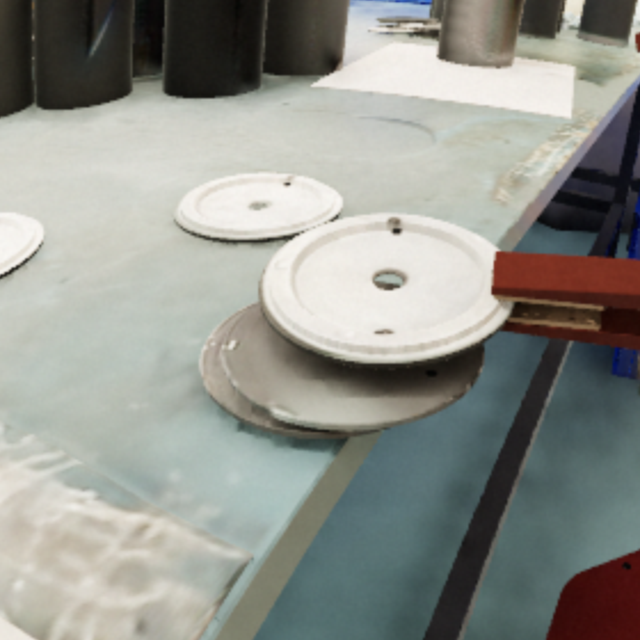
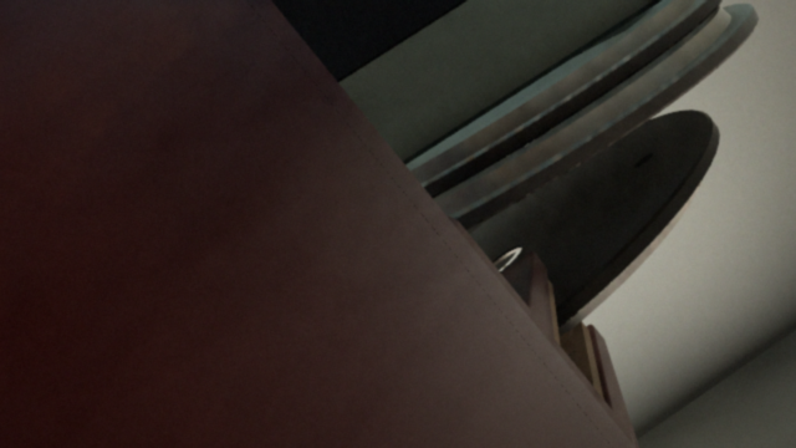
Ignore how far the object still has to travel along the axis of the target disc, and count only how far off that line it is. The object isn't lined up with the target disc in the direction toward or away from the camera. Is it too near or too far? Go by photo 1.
Too far

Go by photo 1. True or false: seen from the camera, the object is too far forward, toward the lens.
False

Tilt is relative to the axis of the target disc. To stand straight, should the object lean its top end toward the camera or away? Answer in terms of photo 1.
away

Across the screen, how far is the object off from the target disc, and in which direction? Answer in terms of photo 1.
12.2 mm to the right

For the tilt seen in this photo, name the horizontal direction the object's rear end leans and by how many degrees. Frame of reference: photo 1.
Left, 1.9°
